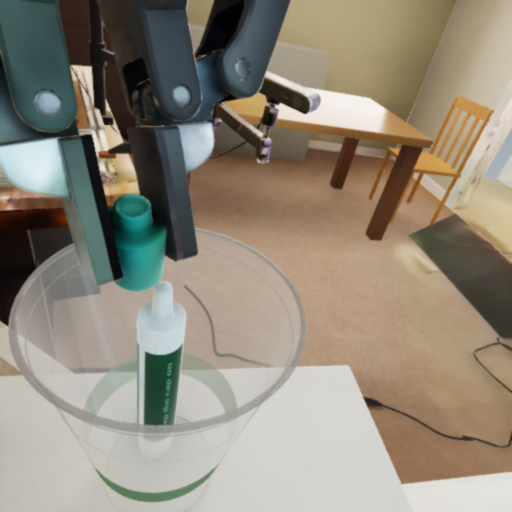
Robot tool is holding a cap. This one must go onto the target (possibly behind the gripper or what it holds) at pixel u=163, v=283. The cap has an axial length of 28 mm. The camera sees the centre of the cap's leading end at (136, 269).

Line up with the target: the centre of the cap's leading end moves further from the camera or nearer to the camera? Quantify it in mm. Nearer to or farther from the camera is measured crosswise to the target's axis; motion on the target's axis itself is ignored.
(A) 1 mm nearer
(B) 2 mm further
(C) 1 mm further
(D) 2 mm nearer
B

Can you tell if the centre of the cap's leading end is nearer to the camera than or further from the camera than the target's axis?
Nearer

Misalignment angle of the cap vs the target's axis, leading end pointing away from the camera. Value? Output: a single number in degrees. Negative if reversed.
13

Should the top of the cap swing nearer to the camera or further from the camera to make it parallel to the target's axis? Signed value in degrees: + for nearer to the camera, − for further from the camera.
-13

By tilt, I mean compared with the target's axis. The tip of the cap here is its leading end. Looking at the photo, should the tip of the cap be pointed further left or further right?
It should be pointed further left.

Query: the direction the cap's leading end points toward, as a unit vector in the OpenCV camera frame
[-0.19, 0.65, 0.73]

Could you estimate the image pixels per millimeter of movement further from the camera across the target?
1.9

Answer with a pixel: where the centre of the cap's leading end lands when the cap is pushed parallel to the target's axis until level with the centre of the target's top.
(136, 287)

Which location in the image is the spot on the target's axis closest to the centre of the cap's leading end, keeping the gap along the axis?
(164, 265)
